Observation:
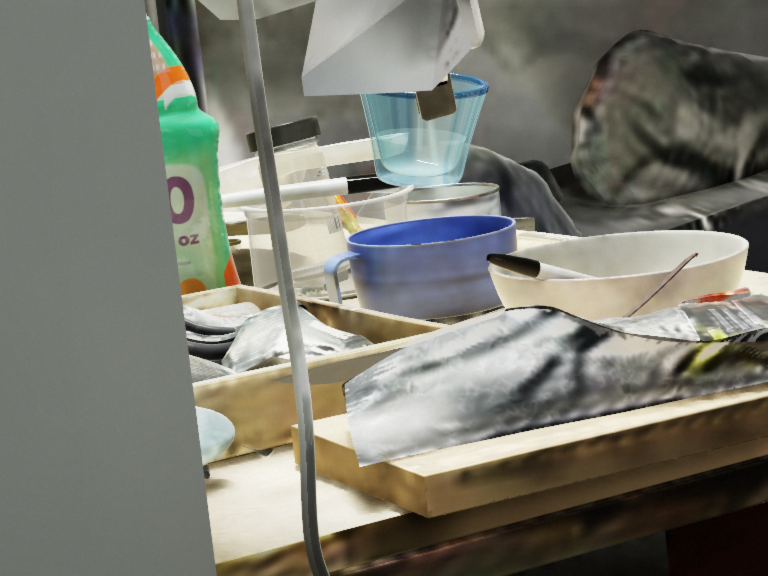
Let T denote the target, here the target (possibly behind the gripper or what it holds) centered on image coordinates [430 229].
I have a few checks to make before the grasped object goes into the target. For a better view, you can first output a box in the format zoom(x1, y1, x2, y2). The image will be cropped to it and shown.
zoom(290, 0, 660, 370)
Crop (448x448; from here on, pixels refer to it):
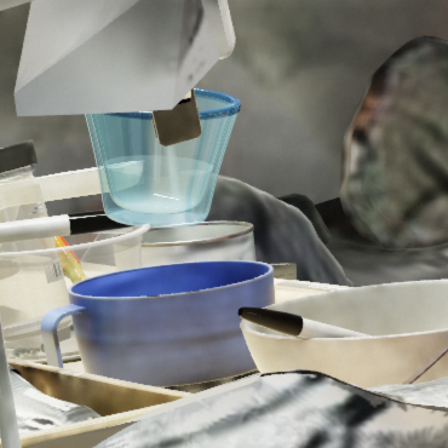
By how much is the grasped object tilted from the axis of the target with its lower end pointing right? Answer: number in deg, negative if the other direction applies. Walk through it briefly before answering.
Lower end at (156, 218)
30 mm back along its center line: (158, 160)
If it were straight, that would be at (149, 159)
The difference has a component of 8.4 px right
At about 1.97 px/mm, that's 8.4 / 1.97 = 4.3 mm
Its upper end leans asin(4.3 / 30) = 8° that way, so its lower end points left
So: -8
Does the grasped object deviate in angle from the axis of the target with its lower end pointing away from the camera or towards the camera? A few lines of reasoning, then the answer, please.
If it were straight, the grasped object would be seen about 83° from end-on
It's seen about 78° from end-on
Its upper end leans 83 - 78 = 5° towards the camera, so its lower end points away from the camera
So: Away
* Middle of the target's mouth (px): (170, 278)
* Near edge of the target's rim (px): (172, 293)
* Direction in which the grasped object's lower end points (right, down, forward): [-0.03, 0.97, 0.25]
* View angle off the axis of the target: 81°
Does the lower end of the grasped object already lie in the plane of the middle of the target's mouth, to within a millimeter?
No
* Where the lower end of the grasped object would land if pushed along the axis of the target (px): (163, 283)
